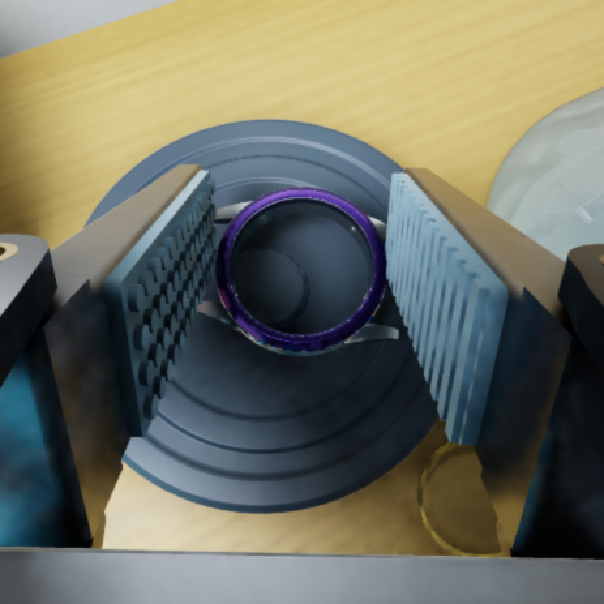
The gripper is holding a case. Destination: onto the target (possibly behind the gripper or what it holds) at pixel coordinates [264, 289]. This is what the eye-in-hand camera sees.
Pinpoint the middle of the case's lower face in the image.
(301,276)
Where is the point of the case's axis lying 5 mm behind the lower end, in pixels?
(301,269)
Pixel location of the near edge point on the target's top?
(279,510)
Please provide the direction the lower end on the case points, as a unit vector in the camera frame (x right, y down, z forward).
[0.01, 0.26, 0.97]
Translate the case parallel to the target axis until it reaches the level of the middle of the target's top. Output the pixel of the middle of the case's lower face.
(300,297)
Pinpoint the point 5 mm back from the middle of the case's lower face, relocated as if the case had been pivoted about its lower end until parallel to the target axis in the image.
(301,268)
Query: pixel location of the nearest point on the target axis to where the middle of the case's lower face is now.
(260,267)
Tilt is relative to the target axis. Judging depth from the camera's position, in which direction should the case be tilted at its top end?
Away from the camera's position
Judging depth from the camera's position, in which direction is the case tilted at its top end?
Toward the camera's position
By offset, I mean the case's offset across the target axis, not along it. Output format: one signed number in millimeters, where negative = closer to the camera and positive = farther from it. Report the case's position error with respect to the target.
-3
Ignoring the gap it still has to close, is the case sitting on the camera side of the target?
Yes
